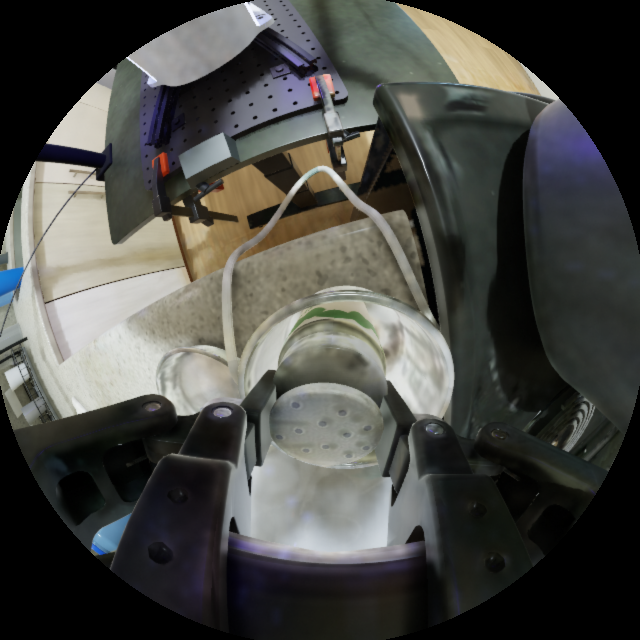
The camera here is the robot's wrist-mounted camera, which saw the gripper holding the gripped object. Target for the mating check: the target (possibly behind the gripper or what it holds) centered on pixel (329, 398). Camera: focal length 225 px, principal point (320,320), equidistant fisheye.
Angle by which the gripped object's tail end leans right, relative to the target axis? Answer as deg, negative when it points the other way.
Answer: 1
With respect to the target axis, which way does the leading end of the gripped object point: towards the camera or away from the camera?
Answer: Towards
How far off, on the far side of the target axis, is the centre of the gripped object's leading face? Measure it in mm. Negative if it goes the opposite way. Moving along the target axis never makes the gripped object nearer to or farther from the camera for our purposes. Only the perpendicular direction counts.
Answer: 8.1
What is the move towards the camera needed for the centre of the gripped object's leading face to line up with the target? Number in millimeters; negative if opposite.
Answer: 8.1
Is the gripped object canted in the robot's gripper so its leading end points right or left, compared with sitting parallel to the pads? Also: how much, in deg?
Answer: 1° right
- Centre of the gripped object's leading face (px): (325,425)
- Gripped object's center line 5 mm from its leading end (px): (325,436)
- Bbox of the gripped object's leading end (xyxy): [270, 381, 382, 456]
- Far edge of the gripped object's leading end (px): (322,456)
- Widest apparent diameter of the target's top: 117 px
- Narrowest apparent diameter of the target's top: 92 px
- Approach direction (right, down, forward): [0.09, -0.30, 0.95]
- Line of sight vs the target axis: 38°
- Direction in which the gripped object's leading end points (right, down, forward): [0.07, -0.35, 0.93]
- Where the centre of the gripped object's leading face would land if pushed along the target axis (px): (326,415)
